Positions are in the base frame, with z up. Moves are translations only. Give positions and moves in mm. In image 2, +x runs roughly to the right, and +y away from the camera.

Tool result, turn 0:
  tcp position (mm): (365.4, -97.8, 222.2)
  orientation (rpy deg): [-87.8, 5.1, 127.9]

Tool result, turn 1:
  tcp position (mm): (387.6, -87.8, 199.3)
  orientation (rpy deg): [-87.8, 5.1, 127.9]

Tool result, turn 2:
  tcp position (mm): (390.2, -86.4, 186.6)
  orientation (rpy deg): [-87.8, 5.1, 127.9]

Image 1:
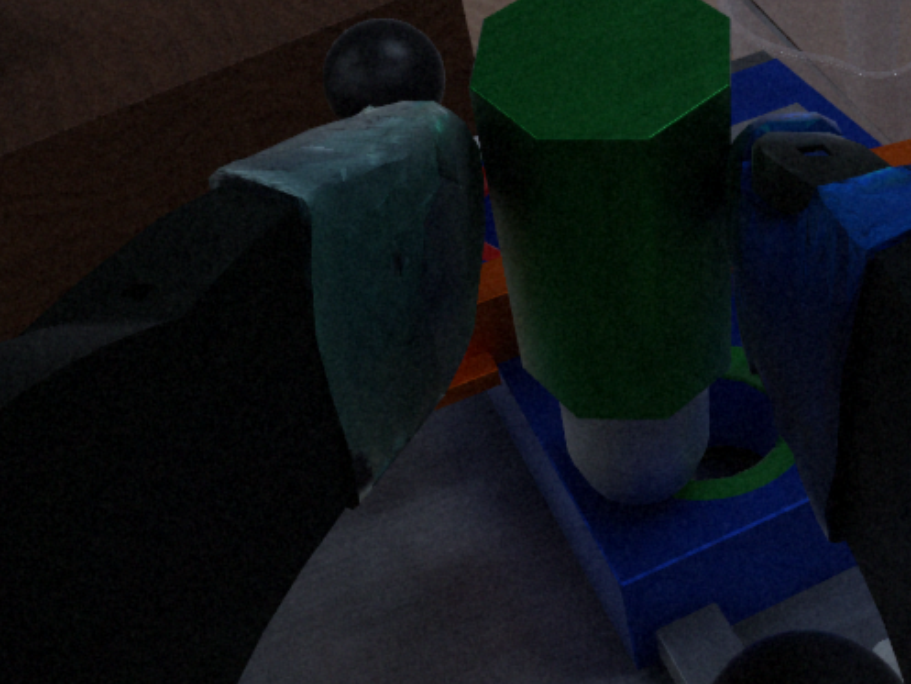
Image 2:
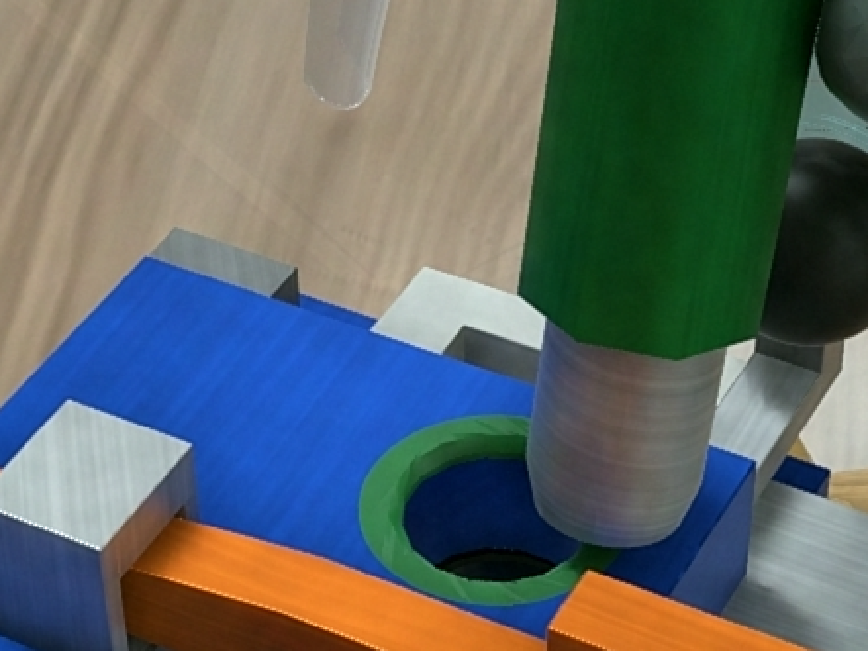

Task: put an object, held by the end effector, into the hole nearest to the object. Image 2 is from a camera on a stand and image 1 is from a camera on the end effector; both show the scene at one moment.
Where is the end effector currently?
(390.2, -86.4, 186.6)
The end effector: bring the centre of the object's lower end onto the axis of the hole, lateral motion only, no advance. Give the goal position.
(379.3, -84.8, 186.6)
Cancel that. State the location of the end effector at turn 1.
(387.6, -87.8, 199.3)
